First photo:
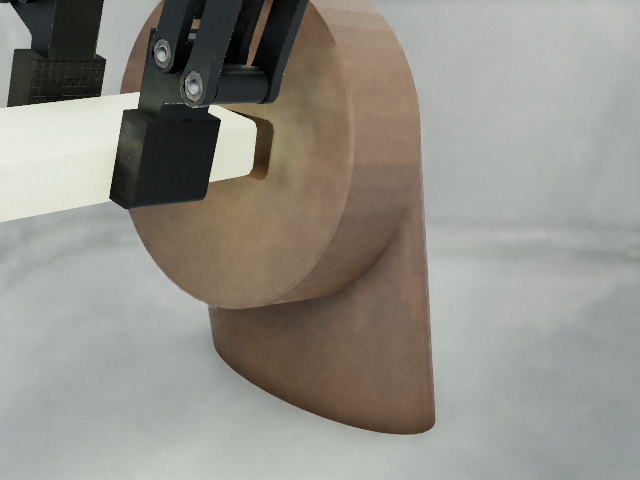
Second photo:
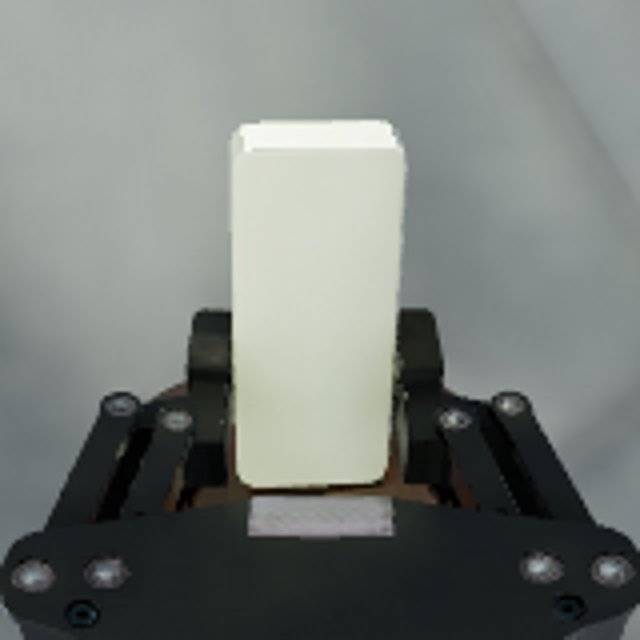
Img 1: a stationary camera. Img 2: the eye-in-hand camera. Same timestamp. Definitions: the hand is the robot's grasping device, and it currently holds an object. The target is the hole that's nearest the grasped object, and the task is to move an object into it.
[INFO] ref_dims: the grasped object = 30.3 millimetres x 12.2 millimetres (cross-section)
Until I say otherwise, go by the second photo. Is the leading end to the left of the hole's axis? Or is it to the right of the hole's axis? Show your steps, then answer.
Leading end at (311, 470), hole at (319, 470)
Gap along the axis ≈ 3.7 mm
Pushed straight in, it lands at (311, 480)
Its miss has a component of 8.4 px to the left
Scale that way ≈ 4.81 px/mm
Offset = 8.4 / 4.81 = 1.7 mm
Answer: left
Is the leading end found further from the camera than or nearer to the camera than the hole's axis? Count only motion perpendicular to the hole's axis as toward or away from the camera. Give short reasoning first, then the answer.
The second photo: leading end at (311, 470), hole at (319, 470)
The first photo: leading end at (217, 129), hole at (221, 137)
Let g be the gap along the axis, d the offset away from the second photo's camera, and s the offset to the right in the second photo
s ≈ -1.8 mm
In the second photo it looks 0.2 mm out along the axis: 0.63 g + 0.77 d = 0.2
In the first photo it looks -1.9 mm across the axis (down is positive): 0.93 d - 0.36 s = -1.9
Solving: g = 3.7 mm, d = -2.7 mm
Answer: nearer
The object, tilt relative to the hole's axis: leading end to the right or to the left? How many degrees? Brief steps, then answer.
Leading end at (311, 470)
50 mm back along its center line: (315, 273)
If it were straight, that would be at (310, 296)
The difference has a component of 4.3 px to the right
At about 5.55 px/mm, that's 4.3 / 5.55 = 0.8 mm
Its back end leans asin(0.8 / 50) = 1° that way, so its leading end points to the left
Answer: left, 1°
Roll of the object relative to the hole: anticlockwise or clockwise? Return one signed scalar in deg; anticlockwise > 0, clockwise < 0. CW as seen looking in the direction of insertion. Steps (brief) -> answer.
Across its leading end, its midline runs from (241, 471) to (379, 466)
Matched to the hole, that would run from (242, 475) to (378, 462)
So it's rolled about 5° clockwise
Answer: -5
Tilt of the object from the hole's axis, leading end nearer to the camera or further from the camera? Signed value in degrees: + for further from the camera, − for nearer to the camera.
-8
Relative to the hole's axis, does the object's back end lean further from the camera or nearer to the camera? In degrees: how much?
further, 8°
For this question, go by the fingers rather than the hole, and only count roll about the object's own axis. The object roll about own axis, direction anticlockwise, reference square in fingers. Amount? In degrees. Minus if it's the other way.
3
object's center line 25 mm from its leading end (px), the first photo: (124, 143)
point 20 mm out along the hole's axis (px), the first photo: (152, 137)
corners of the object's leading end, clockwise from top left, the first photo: (180, 86), (262, 121), (257, 173), (176, 135)
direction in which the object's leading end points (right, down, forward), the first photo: [0.71, -0.18, 0.68]
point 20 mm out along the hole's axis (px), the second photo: (319, 409)
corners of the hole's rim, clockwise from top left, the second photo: (240, 456), (386, 438), (400, 483), (248, 503)
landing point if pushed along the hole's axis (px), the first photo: (229, 129)
